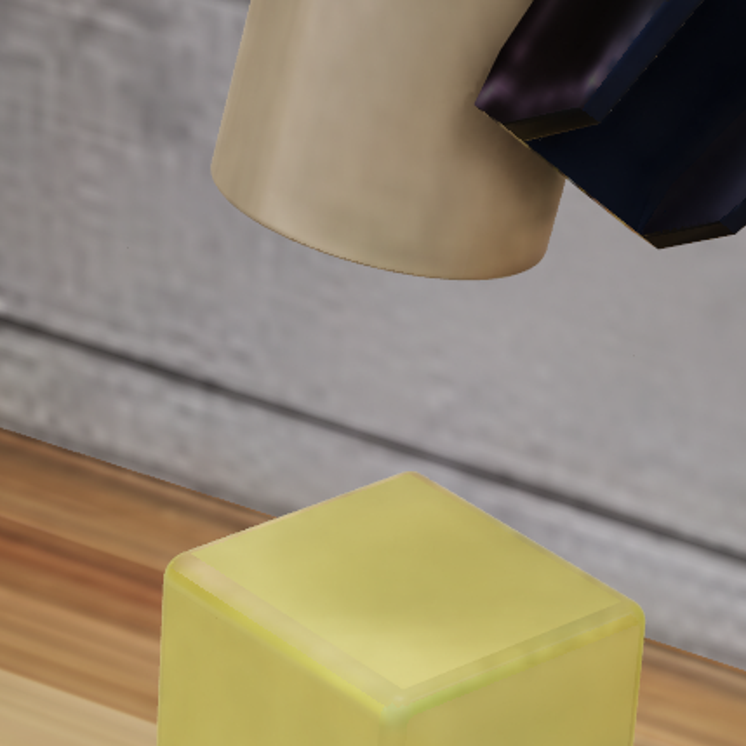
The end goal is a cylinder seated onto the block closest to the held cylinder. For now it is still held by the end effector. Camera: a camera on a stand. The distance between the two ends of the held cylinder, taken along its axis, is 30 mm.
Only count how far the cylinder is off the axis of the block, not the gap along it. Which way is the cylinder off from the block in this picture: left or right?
left
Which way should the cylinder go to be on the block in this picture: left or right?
right
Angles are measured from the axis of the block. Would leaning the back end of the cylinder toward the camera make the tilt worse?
No
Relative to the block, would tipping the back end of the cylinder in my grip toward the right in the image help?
No
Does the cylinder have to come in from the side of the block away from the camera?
Yes
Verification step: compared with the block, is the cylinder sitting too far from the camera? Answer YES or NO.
YES
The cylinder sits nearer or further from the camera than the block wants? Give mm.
Further, 6.5 mm.
